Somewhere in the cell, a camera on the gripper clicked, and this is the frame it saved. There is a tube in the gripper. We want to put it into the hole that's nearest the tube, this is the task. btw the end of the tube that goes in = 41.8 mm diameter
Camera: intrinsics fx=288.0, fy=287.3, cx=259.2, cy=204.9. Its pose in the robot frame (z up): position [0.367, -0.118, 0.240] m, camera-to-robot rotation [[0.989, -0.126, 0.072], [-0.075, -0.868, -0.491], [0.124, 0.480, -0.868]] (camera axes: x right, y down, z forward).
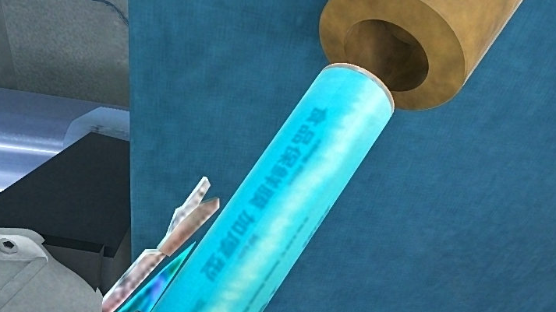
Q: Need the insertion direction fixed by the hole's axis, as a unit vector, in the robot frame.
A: [0.68, 0.65, -0.34]
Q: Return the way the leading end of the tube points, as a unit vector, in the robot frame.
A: [0.67, 0.62, -0.41]
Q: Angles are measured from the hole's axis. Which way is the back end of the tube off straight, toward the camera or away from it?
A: Toward the camera, by 4°.
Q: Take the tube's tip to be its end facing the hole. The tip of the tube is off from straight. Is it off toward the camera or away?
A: away
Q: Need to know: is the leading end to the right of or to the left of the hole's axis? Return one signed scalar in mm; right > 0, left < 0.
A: -1.0
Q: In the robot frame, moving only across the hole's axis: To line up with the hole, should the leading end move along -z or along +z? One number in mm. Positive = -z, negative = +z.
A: -4.0
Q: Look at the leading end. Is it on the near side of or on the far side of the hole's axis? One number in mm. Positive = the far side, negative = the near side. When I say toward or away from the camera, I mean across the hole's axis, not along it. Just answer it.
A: 4.3
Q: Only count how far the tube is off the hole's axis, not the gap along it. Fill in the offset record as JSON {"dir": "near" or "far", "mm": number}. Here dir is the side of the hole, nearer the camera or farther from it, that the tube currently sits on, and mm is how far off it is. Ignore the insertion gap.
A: {"dir": "far", "mm": 4.3}
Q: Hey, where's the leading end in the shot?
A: [355, 94]
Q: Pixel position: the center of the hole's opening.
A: [382, 59]
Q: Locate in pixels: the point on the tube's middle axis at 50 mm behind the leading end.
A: [301, 173]
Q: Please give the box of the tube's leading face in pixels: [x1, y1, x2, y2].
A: [320, 60, 395, 121]
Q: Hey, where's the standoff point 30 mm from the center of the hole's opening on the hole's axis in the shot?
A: [348, 107]
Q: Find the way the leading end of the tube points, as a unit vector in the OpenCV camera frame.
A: [0.57, -0.82, 0.11]
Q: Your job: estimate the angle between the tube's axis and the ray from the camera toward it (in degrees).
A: 57°
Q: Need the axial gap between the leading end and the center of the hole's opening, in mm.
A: 19.8 mm
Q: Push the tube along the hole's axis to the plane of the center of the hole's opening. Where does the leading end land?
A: [377, 62]
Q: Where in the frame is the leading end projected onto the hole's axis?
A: [360, 91]
